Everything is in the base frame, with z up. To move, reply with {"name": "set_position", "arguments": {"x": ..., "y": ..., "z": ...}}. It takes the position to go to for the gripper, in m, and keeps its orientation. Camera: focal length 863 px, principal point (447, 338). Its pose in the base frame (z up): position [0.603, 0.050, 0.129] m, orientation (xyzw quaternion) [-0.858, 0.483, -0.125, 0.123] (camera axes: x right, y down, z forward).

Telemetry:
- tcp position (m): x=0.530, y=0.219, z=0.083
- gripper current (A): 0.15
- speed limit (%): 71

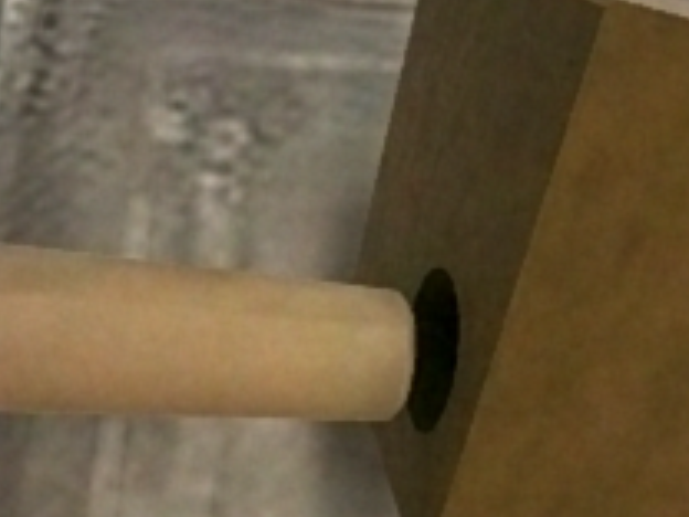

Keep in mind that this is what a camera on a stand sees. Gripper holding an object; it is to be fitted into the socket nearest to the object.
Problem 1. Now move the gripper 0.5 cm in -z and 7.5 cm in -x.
{"name": "set_position", "arguments": {"x": 0.455, "y": 0.219, "z": 0.078}}

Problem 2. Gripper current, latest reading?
0.15 A
